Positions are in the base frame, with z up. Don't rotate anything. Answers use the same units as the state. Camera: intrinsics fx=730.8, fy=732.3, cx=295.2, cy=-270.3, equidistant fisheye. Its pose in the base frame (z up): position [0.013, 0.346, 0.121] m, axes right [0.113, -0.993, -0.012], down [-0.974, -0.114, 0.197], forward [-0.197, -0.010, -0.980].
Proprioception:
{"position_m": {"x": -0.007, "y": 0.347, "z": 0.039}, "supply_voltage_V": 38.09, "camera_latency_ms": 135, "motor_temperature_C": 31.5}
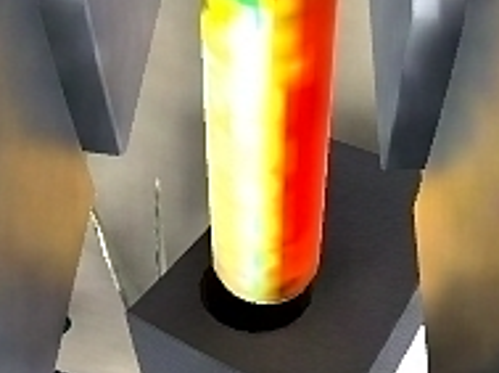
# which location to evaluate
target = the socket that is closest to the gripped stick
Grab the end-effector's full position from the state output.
{"x": -0.007, "y": 0.347, "z": 0.039}
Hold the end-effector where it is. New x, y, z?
{"x": -0.007, "y": 0.347, "z": 0.039}
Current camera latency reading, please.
135 ms
